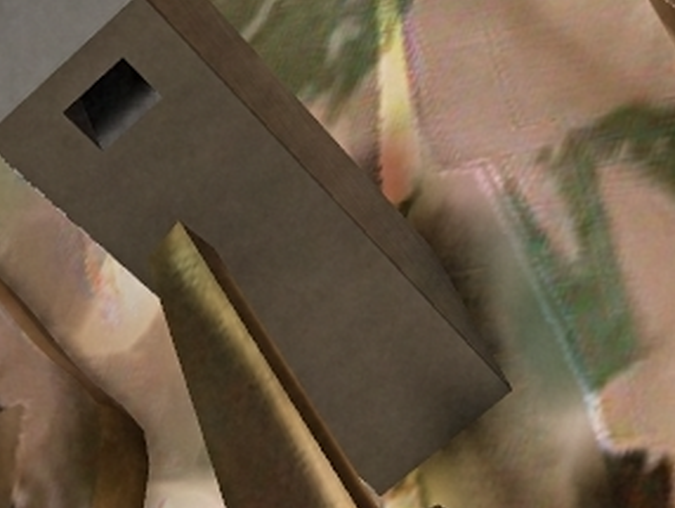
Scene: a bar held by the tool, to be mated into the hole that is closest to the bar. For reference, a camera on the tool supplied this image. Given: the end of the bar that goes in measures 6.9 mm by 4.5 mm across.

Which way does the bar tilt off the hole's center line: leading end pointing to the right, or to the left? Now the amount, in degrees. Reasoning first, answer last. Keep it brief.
Leading end at (180, 252)
30 mm back along its center line: (270, 446)
If it were straight, that would be at (266, 451)
The difference has a component of 5.2 px to the right
At about 11.86 px/mm, that's 5.2 / 11.86 = 0.4 mm
Its back end leans asin(0.4 / 30) = 1° that way, so its leading end points to the left
Answer: left, 1°

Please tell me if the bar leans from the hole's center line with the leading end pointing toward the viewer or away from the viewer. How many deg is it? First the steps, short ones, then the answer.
If it were straight, the bar would be seen about 35° from end-on
It's seen about 34° from end-on
Its back end leans 35 - 34 = 1° toward the viewer, so its leading end points away from the viewer
Answer: away, 1°

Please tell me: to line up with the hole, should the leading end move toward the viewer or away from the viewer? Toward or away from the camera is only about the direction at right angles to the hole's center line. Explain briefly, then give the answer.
Leading end at (180, 252), hole at (112, 105)
Gap along the axis ≈ 18.9 mm
Pushed straight in, it lands at (133, 145)
Its miss has a component of 45.3 px away from the viewer
Scale that way ≈ 9.62 px/mm
Offset = 45.3 / 9.62 = 4.7 mm
Answer: toward
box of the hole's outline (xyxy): [62, 56, 162, 151]
